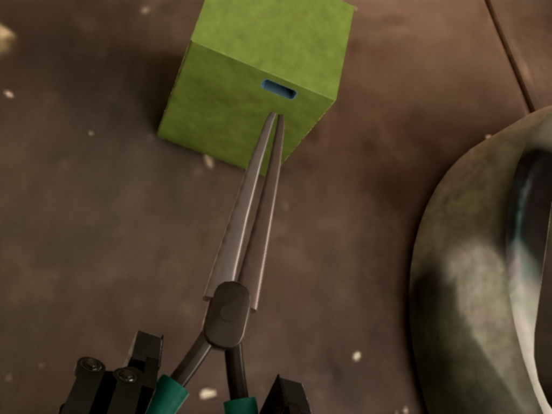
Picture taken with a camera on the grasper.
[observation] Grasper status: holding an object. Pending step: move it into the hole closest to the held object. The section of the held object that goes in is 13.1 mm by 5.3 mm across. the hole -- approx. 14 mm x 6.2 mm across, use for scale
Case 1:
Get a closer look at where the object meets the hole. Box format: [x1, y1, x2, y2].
[190, 50, 350, 210]
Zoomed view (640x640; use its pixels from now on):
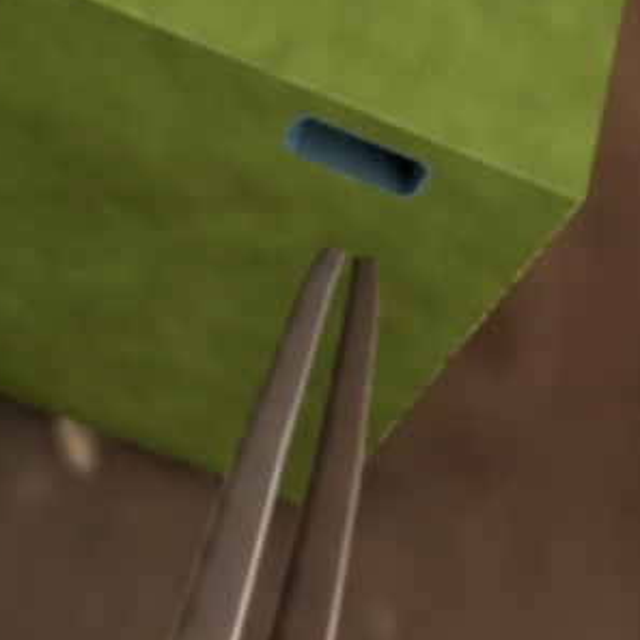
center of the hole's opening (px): (356, 157)
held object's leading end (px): (349, 255)
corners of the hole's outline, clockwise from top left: (302, 113), (431, 167), (408, 199), (282, 147)
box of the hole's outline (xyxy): [282, 113, 431, 199]
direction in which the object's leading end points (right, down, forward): [0.20, -0.89, 0.42]
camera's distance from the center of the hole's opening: 24.0 cm
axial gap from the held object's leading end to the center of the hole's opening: 6 mm
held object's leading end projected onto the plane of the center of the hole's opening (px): (361, 206)
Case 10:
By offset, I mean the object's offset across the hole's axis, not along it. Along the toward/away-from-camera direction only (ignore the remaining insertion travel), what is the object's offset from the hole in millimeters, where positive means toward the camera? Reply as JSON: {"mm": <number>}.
{"mm": -8}
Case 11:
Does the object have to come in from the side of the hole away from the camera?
Yes
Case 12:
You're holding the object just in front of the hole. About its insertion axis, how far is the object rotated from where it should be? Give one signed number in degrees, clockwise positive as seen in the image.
-7°
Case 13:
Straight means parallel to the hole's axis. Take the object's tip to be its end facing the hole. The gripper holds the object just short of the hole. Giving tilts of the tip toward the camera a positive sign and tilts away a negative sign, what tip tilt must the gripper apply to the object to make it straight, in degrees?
-2°
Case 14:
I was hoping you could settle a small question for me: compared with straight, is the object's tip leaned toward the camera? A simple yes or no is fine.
Yes
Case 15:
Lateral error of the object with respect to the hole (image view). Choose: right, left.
Right
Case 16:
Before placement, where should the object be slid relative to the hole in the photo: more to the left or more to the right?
It should be slid more to the left.
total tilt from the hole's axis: 2 degrees
